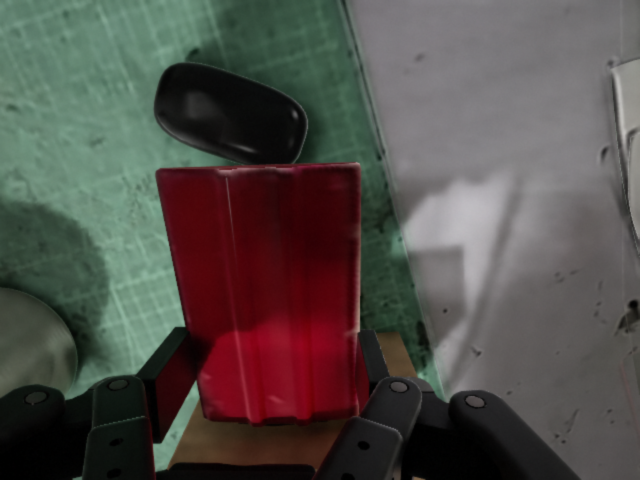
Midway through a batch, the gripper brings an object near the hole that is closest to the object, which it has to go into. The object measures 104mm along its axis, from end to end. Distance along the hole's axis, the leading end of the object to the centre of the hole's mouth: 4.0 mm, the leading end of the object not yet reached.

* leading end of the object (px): x=281, y=422
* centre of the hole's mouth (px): x=300, y=417
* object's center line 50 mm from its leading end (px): x=271, y=318
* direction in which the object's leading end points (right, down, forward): [0.03, 0.91, 0.41]
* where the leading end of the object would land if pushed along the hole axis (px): x=282, y=431
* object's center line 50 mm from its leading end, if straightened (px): x=264, y=306
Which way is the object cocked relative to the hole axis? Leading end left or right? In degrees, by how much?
left, 2 degrees
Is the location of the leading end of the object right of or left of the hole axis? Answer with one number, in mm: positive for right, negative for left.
-8.0
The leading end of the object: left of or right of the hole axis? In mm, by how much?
left, 8.0 mm
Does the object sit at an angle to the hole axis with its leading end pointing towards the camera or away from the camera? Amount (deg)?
away, 12 degrees
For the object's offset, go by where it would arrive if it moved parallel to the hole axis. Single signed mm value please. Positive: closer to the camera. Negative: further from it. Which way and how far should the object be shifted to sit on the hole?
-6.1
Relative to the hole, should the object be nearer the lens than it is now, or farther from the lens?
Farther
